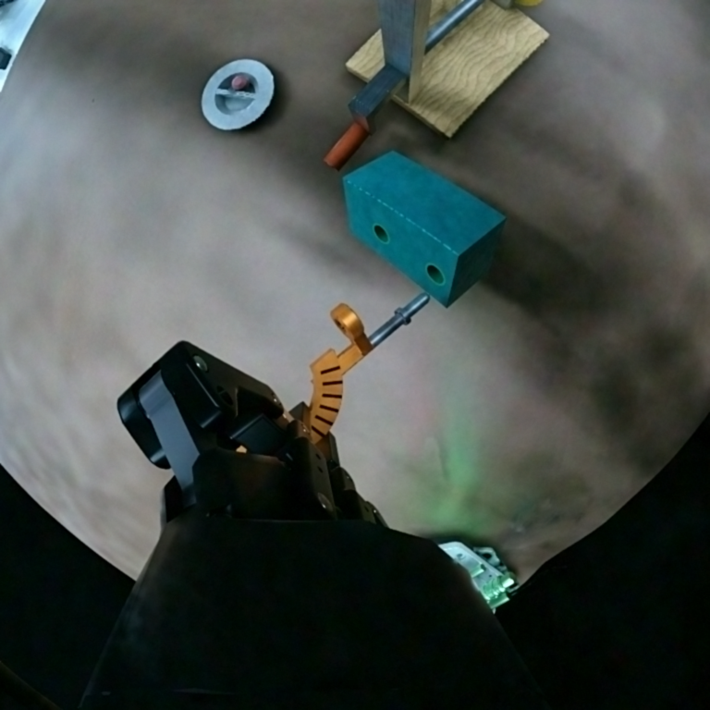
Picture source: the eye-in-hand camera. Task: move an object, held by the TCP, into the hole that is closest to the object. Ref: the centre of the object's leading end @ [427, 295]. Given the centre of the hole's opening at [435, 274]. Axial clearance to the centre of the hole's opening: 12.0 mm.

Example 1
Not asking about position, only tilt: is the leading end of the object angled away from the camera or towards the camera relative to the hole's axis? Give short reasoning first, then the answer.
If it were straight, the object would be seen about 62° from end-on
It's seen about 66° from end-on
Its rear end leans 66 - 62 = 4° away from the camera, so its leading end points towards the camera
So: towards
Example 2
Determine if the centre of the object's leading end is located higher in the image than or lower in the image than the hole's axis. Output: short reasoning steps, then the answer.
Leading end at [427, 295], hole at [435, 274]
Gap along the axis ≈ 12.0 mm
Pushed straight in, it lands at [440, 284]
Its miss has a component of 11.3 px down in the image
Scale that way ≈ 1.68 px/mm
Offset = 11.3 / 1.68 = 6.7 mm
So: lower
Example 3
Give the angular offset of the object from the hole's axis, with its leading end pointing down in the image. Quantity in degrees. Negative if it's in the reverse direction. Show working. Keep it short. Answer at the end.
Leading end at [427, 295]
50 mm back along its center line: [363, 349]
If it were straight, that would be at [364, 348]
The difference has a component of 0.5 px down in the image
At about 1.83 px/mm, that's 0.5 / 1.83 = 0.3 mm
Its rear end leans asin(0.3 / 50) = 0° that way
So: 0
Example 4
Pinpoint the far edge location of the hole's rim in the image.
[431, 277]
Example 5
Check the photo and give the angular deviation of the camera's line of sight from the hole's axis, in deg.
59
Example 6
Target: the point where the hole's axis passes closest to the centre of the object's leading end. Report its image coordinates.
[421, 285]
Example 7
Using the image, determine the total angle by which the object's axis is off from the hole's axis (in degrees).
4
